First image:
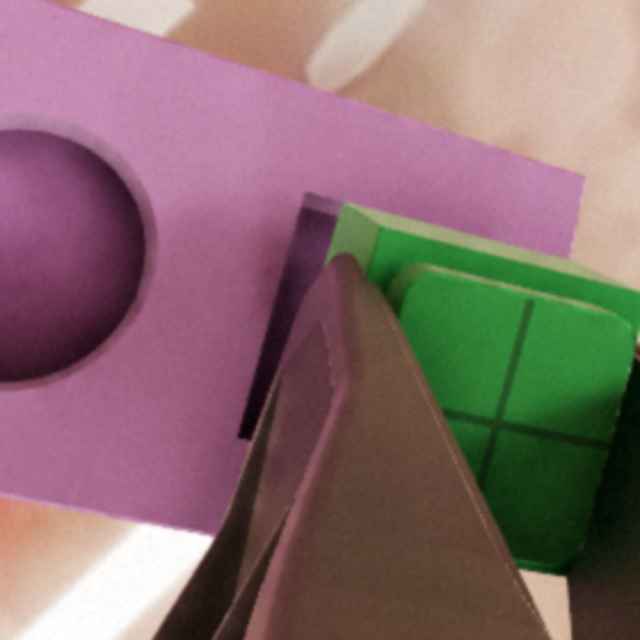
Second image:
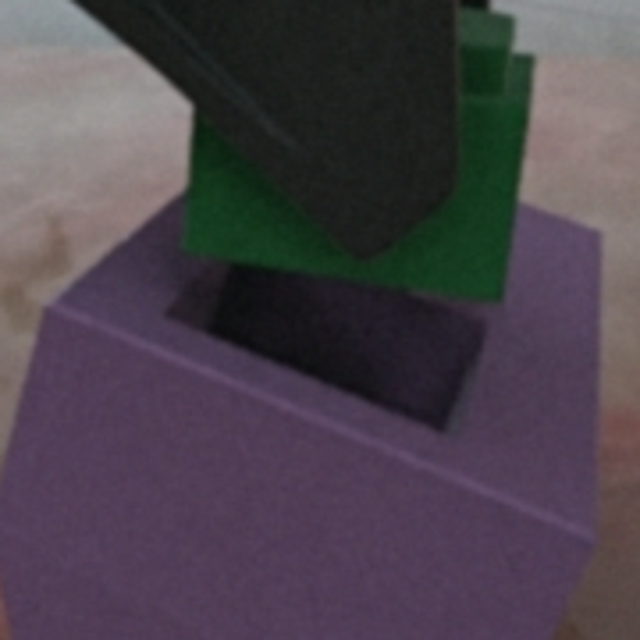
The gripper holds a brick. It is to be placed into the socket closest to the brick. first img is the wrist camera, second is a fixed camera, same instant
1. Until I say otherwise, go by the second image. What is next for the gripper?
Tilt the brick's rear end 13 degrees to the right, pivoting on its leading end. Move the brick 1 mm to the right and 2 mm away from the viewer. Then guide it straight in.

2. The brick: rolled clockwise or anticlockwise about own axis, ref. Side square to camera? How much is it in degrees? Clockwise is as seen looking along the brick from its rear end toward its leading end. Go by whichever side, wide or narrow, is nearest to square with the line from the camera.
Clockwise, 6 degrees
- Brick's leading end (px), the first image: [429, 359]
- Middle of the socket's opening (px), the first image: [389, 345]
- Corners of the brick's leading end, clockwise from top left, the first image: [342, 201], [579, 262], [511, 508], [266, 464]
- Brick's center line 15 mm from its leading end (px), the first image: [468, 397]
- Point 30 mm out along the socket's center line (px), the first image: [478, 357]
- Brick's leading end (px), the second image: [358, 232]
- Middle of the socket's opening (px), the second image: [336, 319]
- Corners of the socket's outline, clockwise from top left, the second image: [242, 227], [488, 323], [459, 440], [160, 315]
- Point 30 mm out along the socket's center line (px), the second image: [424, 77]
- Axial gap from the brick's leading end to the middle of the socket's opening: 12 mm
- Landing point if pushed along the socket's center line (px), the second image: [326, 321]
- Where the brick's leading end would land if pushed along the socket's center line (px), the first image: [398, 354]
